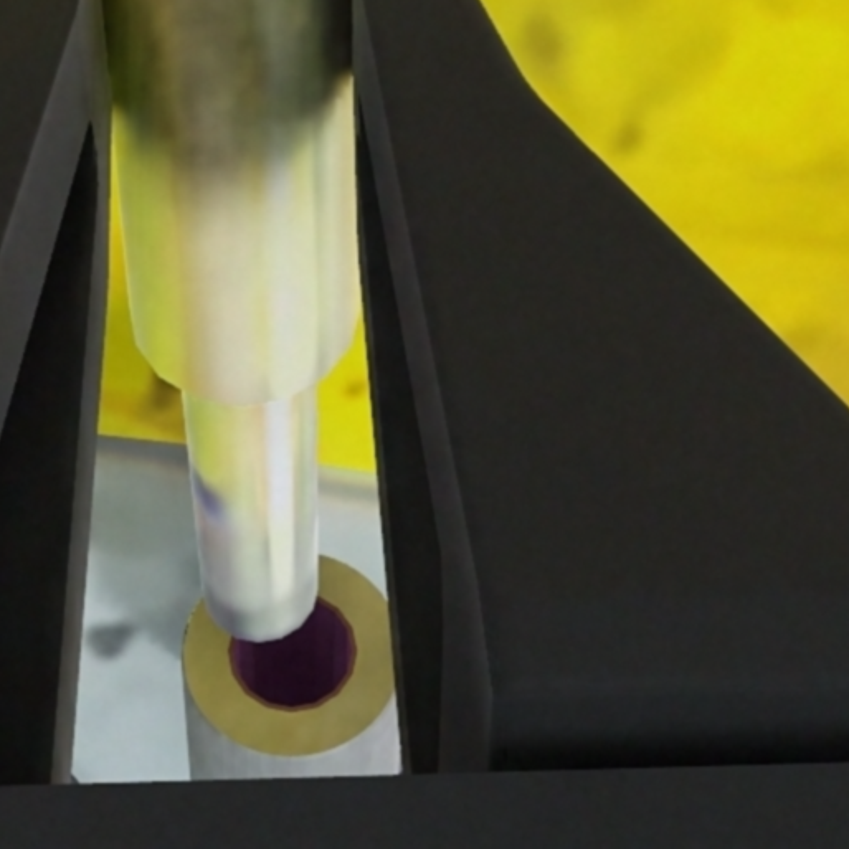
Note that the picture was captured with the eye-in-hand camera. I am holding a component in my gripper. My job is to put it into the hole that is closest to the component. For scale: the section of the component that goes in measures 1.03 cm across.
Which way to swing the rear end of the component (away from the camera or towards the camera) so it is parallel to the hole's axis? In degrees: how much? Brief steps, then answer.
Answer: If it were straight, the component would be seen about 29° from end-on
It's seen about 30° from end-on
Its rear end leans 30 - 29 = 1° away from the camera, so its leading end points towards the camera
So: 1 degree towards

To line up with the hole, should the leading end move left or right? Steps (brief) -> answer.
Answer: Leading end at [260, 592], hole at [292, 650]
Gap along the axis ≈ 22.3 mm
Pushed straight in, it lands at [264, 714]
Its miss has a component of 30.1 px left
Scale that way ≈ 10.69 px/mm
Offset = 30.1 / 10.69 = 2.8 mm
So: Right

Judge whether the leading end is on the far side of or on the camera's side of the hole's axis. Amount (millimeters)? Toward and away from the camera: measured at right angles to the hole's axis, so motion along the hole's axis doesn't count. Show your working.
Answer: Leading end at [260, 592], hole at [292, 650]
Gap along the axis ≈ 22.3 mm
Pushed straight in, it lands at [264, 714]
Its miss has a component of 62.5 px towards the camera
Scale that way ≈ 10.1 px/mm
Offset = 62.5 / 10.1 = 6.2 mm
So: 6.2 mm to the camera's side

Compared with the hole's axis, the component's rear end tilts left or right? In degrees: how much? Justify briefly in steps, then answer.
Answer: Leading end at [260, 592]
50 mm back along its center line: [242, 233]
If it were straight, that would be at [249, 245]
The difference has a component of 6.7 px left
At about 13.7 px/mm, that's 6.7 / 13.7 = 0.5 mm
Its rear end leans asin(0.5 / 50) = 1° that way, so its leading end points right
So: 1 degree left

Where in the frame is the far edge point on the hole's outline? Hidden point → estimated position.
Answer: [291, 596]

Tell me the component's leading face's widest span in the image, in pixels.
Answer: 116

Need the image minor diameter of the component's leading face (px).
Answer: 103

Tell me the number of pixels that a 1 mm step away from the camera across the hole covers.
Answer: 9.9

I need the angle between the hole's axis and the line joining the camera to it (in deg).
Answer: 28

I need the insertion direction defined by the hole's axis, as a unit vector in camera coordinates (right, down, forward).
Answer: [-0.01, 0.73, 0.69]
